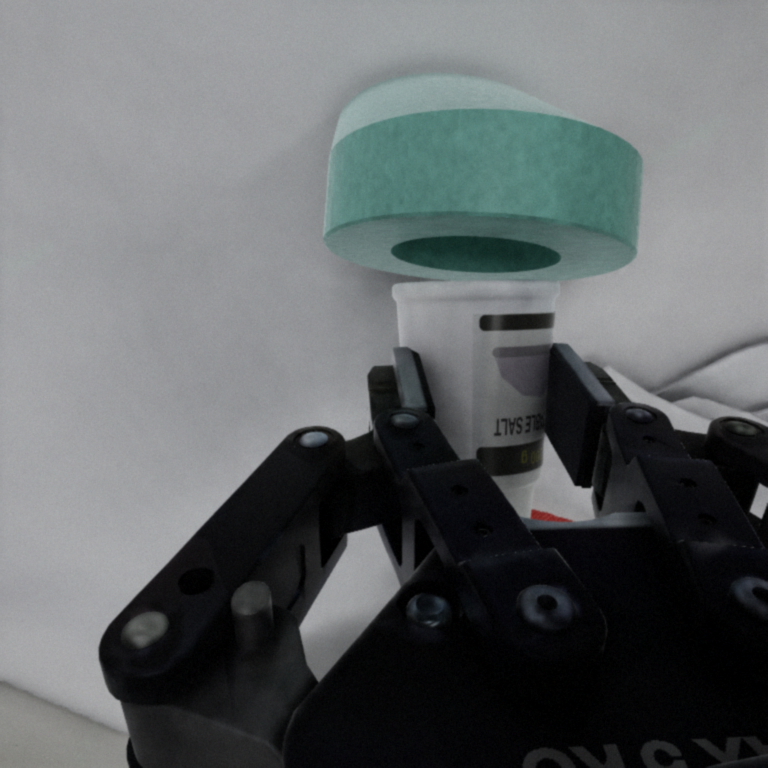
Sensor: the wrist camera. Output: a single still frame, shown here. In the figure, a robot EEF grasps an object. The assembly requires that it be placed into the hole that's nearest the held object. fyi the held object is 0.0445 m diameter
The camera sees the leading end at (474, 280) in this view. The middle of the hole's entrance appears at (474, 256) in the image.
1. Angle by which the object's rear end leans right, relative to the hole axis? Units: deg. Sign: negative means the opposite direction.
3

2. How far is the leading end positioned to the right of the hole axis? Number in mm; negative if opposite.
1

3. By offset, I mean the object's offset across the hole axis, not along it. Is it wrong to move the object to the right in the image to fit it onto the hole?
Yes

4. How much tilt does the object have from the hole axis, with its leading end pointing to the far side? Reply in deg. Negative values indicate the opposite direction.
-9

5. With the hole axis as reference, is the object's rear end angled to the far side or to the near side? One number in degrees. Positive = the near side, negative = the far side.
-9
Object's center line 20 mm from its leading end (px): (473, 354)
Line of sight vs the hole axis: 78 deg
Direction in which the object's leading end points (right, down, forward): [-0.01, -0.99, -0.15]
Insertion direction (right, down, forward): [0.07, -1.00, 0.00]
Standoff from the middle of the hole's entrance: 6 mm
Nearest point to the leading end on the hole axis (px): (472, 280)
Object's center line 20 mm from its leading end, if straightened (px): (469, 355)
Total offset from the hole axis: 1 mm
